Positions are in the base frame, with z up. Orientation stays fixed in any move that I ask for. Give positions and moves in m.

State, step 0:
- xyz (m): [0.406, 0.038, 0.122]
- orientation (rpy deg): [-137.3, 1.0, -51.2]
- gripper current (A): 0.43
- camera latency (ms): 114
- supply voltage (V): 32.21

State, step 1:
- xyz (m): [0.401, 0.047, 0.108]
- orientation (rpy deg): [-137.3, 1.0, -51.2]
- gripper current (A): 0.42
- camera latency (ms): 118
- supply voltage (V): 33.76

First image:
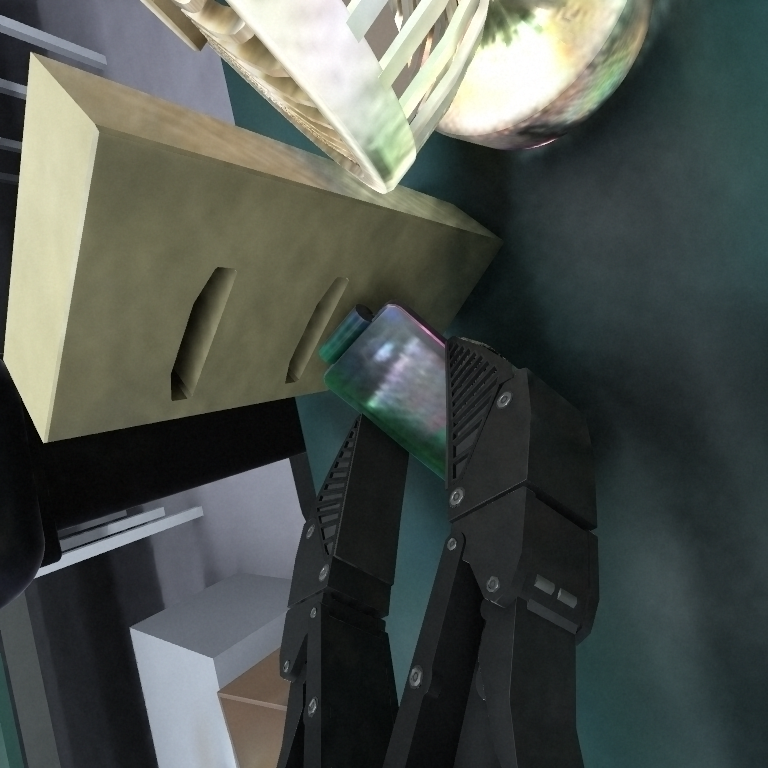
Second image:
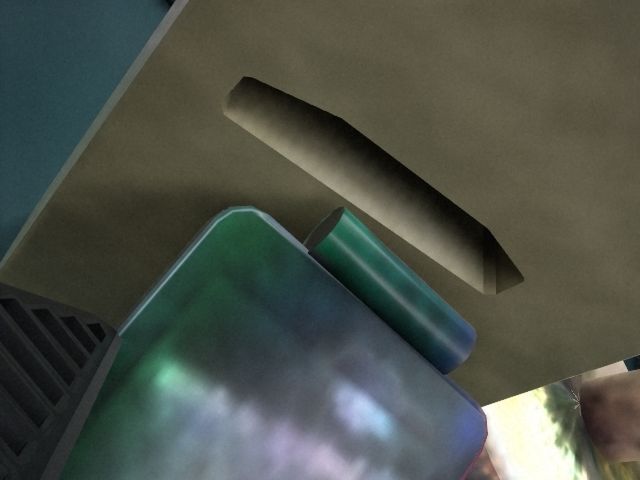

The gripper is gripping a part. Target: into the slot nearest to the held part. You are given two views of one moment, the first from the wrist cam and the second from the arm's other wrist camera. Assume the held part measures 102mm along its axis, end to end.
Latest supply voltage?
33.76 V

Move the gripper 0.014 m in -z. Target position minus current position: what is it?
[0.000, 0.000, -0.014]

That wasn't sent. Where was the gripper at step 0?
[0.406, 0.038, 0.122]
